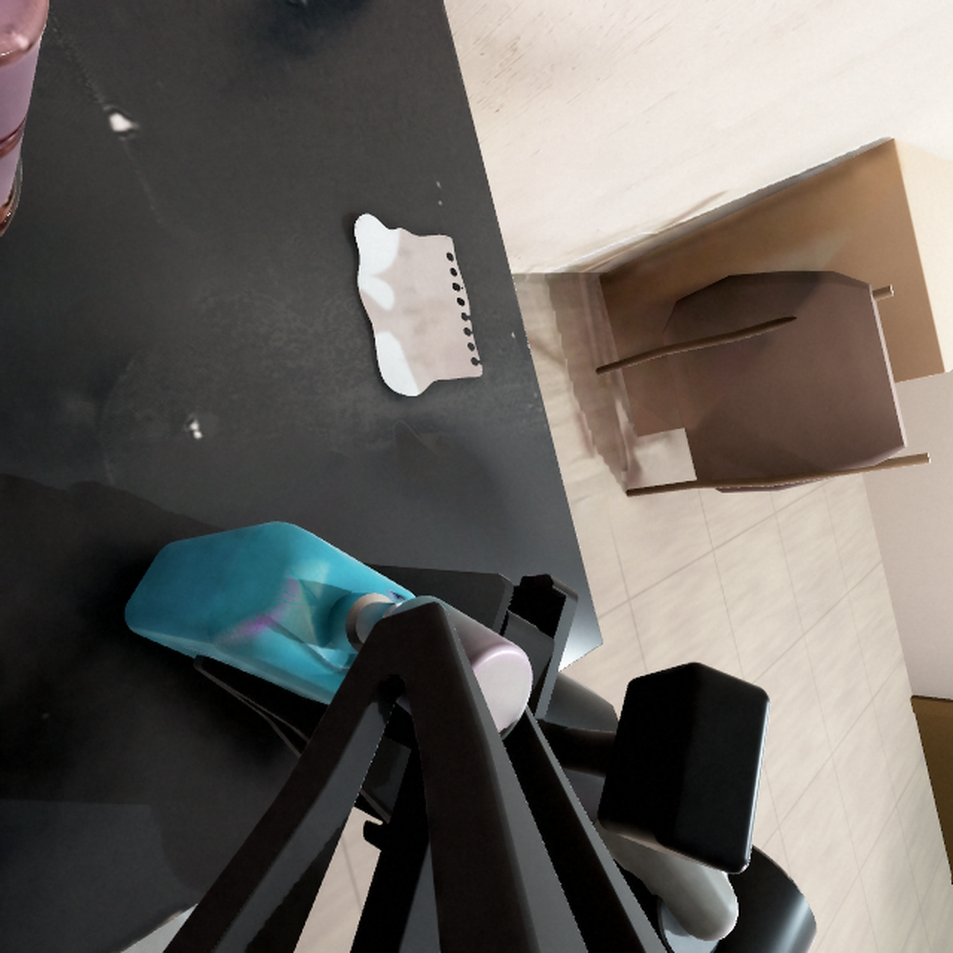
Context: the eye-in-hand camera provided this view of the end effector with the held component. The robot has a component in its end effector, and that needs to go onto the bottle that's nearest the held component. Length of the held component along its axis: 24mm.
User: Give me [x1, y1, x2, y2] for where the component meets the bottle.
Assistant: [340, 530, 540, 730]
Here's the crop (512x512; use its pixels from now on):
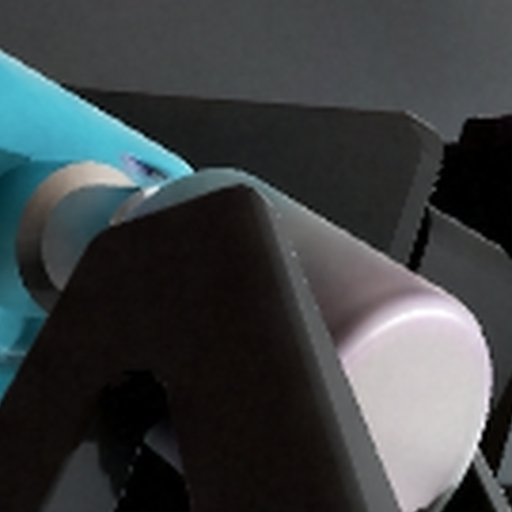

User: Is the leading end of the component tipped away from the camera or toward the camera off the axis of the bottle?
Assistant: Toward

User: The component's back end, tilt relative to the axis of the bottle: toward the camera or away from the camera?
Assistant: Away

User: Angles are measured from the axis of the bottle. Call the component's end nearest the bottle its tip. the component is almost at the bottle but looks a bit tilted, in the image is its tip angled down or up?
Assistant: its tip is angled up.
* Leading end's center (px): (188, 294)
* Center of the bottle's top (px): (155, 247)
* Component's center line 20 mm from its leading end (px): (350, 412)
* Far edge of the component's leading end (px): (283, 299)
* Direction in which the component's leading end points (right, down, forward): [-0.65, -0.22, 0.73]
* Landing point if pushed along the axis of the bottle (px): (144, 289)
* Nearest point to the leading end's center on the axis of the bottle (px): (199, 251)
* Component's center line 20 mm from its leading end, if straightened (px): (347, 315)
